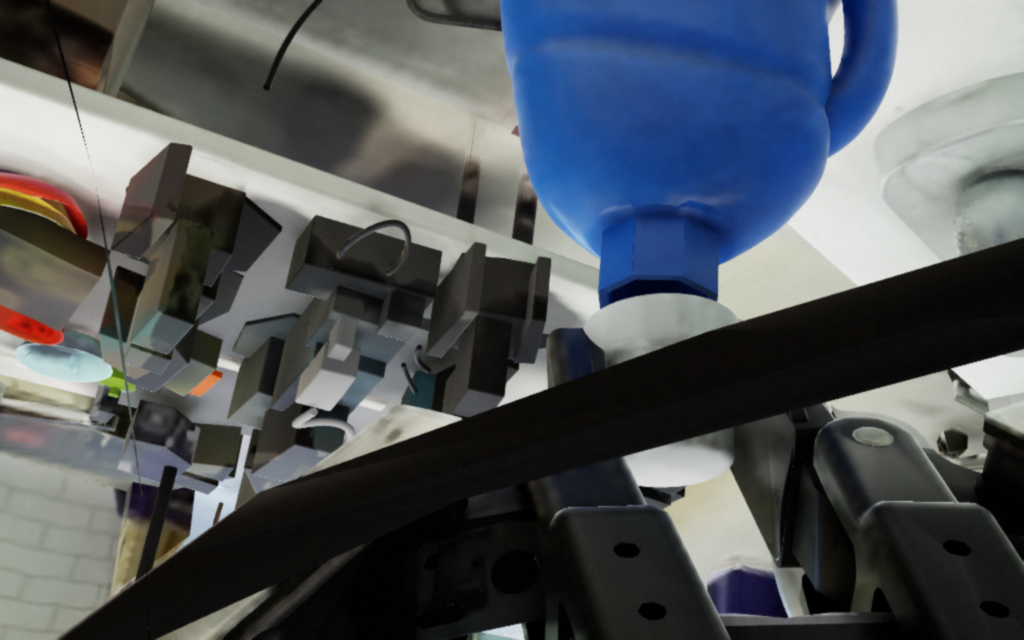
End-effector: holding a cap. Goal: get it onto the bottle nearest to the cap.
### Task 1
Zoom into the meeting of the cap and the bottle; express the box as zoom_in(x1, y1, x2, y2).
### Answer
zoom_in(490, 240, 760, 510)
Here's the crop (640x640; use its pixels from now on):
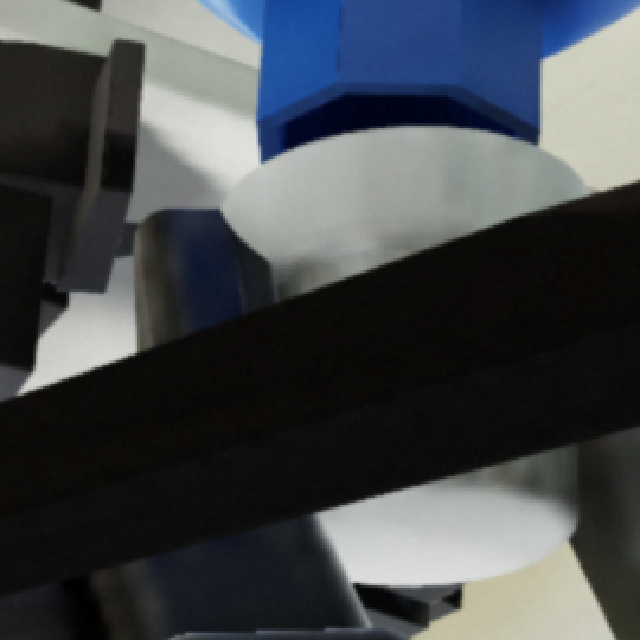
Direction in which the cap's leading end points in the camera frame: [-0.01, -0.88, 0.47]
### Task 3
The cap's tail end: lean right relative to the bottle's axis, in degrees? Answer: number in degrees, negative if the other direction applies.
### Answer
6
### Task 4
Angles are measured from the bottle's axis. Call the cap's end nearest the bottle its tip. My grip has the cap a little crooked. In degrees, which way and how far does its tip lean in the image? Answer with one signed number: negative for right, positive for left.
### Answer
6°
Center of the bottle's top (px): [397, 153]
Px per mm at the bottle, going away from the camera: 7.1
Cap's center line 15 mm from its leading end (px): [420, 416]
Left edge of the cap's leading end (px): [215, 221]
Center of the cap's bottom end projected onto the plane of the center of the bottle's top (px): [404, 170]
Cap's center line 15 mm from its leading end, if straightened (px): [394, 416]
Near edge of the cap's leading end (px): [407, 119]
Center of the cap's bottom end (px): [402, 211]
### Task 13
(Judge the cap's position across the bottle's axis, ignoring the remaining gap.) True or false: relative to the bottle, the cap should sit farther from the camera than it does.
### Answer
False
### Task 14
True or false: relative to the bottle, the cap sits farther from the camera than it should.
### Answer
True
